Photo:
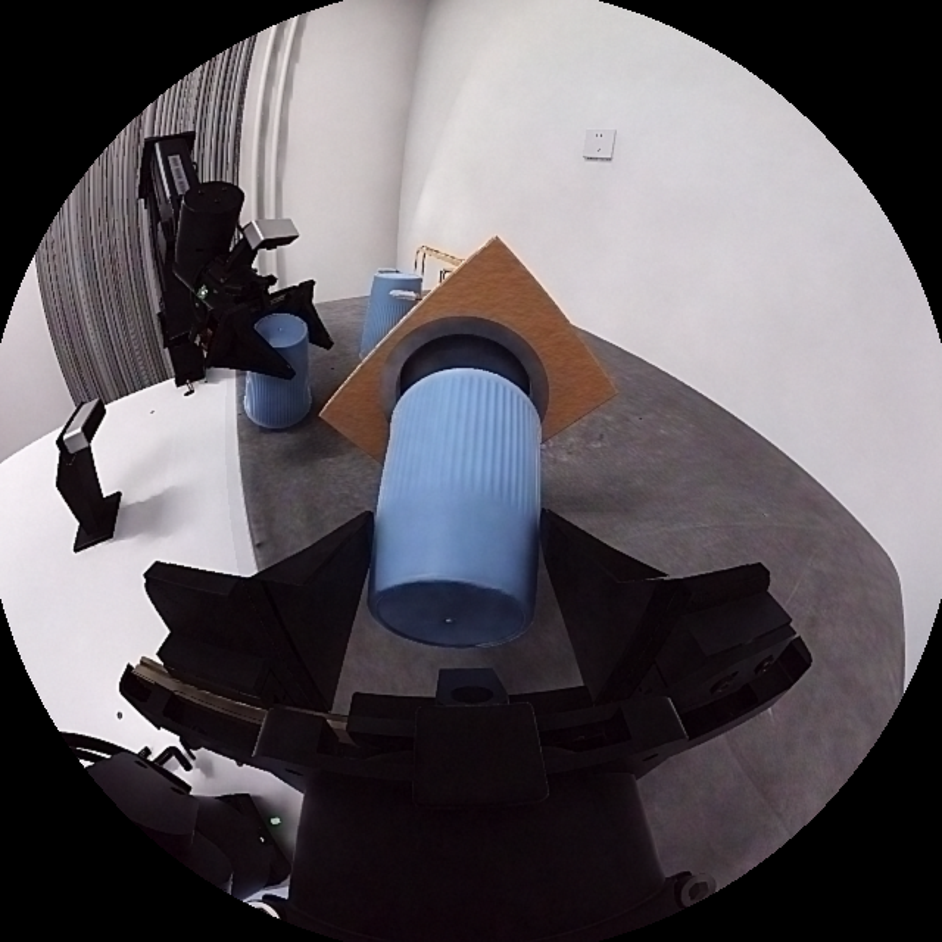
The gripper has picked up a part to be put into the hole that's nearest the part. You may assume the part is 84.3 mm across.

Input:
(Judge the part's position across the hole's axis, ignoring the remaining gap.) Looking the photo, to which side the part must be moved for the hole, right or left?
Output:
Left

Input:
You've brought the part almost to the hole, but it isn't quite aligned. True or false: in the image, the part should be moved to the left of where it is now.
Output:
True

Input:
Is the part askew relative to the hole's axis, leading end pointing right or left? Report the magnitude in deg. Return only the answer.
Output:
0°

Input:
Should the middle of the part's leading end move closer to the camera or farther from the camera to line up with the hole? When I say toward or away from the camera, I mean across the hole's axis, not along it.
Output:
closer

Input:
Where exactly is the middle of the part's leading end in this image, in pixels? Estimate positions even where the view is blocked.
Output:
[465, 437]

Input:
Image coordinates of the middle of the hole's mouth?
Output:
[463, 399]

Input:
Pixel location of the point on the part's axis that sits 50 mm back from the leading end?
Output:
[459, 502]

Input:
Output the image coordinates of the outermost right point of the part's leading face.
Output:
[539, 445]

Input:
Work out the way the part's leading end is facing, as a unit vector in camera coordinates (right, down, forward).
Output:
[0.04, -0.64, 0.76]

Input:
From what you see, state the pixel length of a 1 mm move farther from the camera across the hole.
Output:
1.4

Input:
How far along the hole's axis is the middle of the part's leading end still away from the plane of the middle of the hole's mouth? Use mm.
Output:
34.3 mm

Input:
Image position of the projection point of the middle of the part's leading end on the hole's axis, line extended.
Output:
[459, 429]

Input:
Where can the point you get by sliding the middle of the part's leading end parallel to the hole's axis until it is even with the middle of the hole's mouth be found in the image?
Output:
[468, 406]
